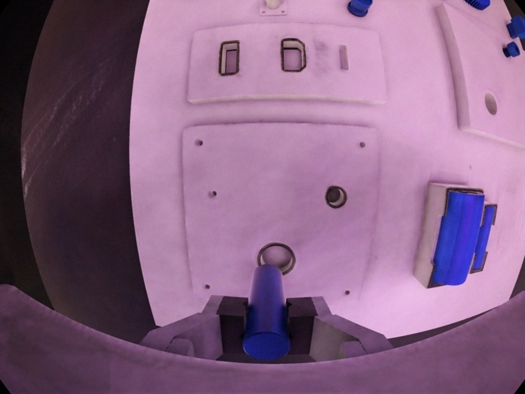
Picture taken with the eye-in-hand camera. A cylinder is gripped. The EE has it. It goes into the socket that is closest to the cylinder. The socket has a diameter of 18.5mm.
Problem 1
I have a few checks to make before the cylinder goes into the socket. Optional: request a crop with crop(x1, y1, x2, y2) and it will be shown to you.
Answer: crop(170, 200, 340, 370)
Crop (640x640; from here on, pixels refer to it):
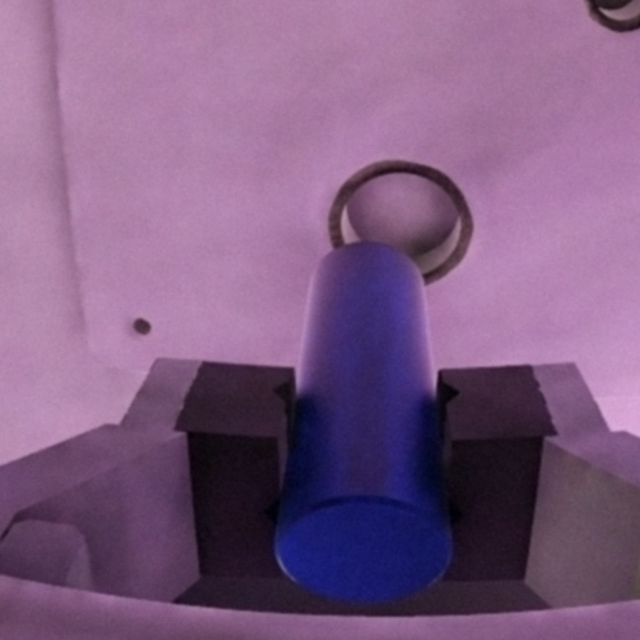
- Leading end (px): (367, 289)
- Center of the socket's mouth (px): (400, 228)
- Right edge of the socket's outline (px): (460, 235)
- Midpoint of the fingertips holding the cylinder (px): (365, 415)
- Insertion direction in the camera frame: [0.10, -0.16, 0.98]
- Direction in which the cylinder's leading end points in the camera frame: [0.03, -0.18, 0.98]
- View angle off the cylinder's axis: 31 degrees
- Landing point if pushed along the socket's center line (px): (375, 242)

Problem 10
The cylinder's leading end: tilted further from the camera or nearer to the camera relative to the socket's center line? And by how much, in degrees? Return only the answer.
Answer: 1 degree nearer

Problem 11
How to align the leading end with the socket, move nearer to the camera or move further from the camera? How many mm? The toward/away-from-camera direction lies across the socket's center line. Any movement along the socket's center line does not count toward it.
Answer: 3.0 mm nearer

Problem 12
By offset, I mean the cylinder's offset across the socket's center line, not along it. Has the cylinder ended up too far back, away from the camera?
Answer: Yes
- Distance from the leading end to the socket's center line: 4.7 mm
